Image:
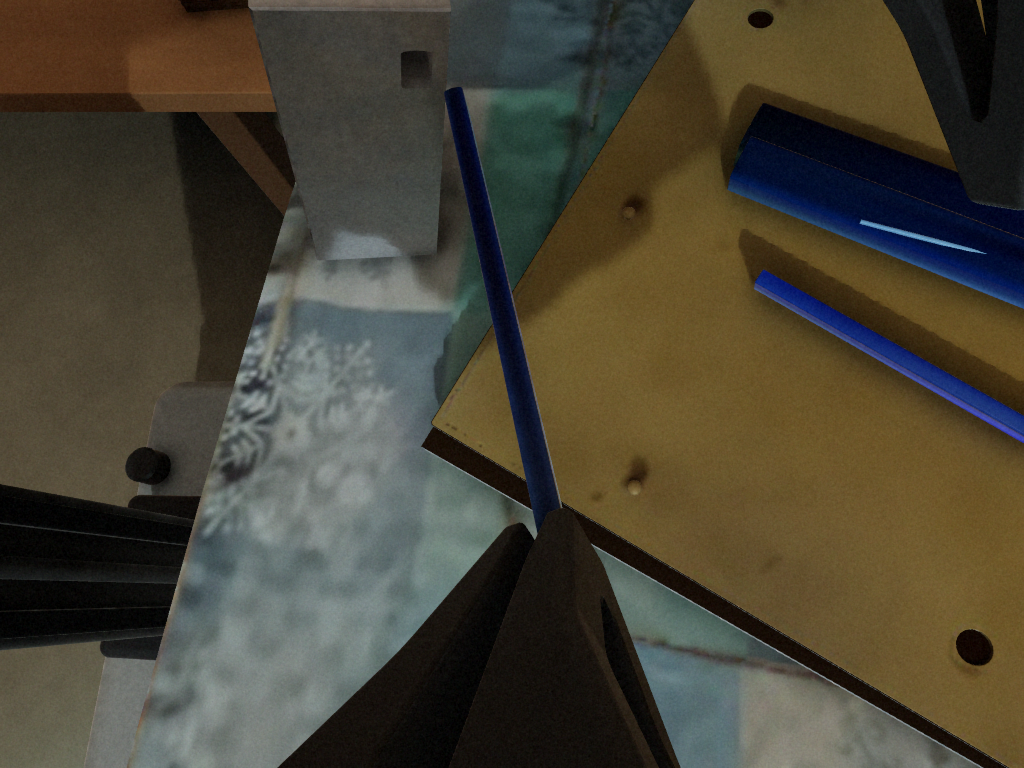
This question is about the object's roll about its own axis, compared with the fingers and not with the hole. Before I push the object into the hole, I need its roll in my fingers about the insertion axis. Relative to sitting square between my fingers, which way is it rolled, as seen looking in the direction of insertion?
Clockwise

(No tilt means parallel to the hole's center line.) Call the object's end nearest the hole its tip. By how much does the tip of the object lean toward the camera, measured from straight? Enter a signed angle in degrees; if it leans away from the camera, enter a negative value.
-10°

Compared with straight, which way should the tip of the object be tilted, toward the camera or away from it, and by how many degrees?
Toward the camera, 10°

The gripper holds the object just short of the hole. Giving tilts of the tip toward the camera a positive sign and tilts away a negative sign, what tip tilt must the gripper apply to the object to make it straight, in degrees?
+10°

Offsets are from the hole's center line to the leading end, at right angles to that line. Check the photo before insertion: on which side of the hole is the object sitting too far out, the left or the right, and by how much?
The right, 8 mm

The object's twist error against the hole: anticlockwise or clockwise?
The twist error is anticlockwise.

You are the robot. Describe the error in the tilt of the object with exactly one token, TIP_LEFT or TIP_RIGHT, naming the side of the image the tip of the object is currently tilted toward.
TIP_LEFT

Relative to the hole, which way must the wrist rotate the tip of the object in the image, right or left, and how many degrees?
Right, 3 degrees

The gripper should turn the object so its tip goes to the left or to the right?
So the tip goes to the right.

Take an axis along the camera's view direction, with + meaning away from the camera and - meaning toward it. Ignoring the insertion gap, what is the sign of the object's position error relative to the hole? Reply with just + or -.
+

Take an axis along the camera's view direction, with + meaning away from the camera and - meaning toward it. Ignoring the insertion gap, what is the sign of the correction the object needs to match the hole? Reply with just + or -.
-

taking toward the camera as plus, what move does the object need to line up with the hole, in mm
+5 mm
